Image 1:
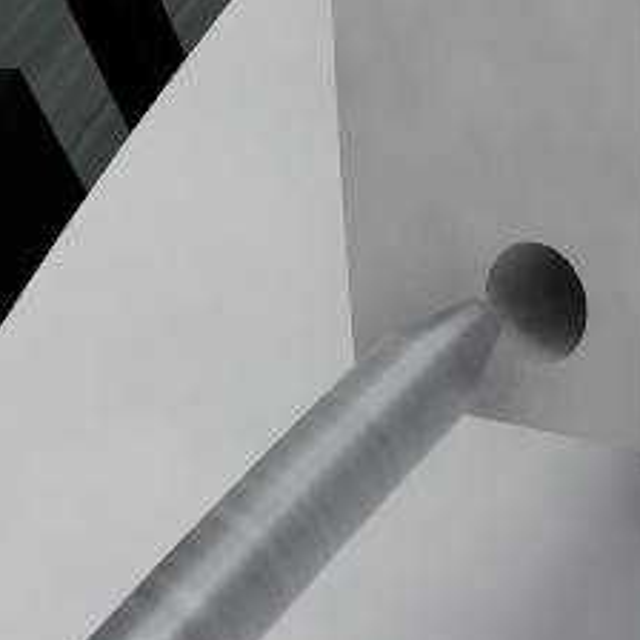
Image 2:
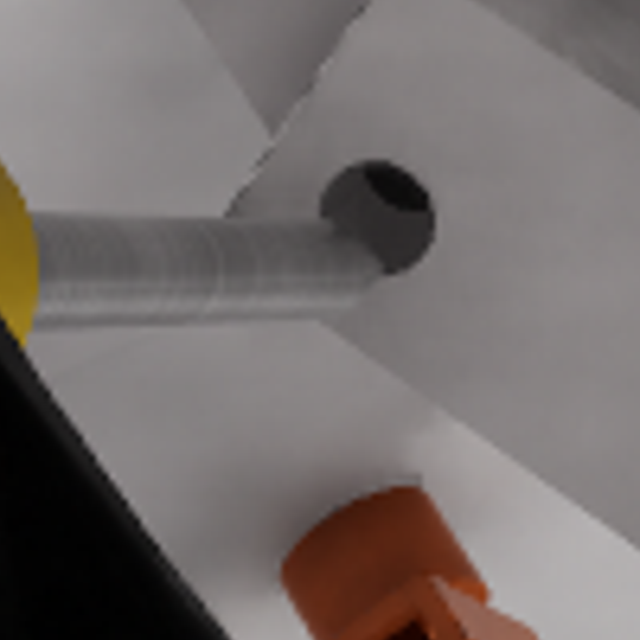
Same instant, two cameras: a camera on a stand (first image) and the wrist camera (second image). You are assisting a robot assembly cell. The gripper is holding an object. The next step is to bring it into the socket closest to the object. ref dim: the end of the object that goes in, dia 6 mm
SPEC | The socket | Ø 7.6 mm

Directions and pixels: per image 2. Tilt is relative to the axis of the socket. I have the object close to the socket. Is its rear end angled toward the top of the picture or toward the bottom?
Top
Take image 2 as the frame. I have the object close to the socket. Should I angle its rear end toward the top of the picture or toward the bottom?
Bottom
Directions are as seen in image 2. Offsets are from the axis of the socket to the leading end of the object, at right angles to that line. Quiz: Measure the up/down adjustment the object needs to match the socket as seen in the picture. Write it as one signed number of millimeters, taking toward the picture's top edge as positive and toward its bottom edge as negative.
+1.9 mm
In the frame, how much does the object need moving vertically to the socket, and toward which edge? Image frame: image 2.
1.9 mm, toward the top edge
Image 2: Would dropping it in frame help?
No
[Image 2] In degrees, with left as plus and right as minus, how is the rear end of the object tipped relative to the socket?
+18°
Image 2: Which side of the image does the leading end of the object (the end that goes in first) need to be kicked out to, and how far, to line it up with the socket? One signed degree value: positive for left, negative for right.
18°
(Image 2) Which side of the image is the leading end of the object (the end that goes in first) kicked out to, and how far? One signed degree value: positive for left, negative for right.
-18°
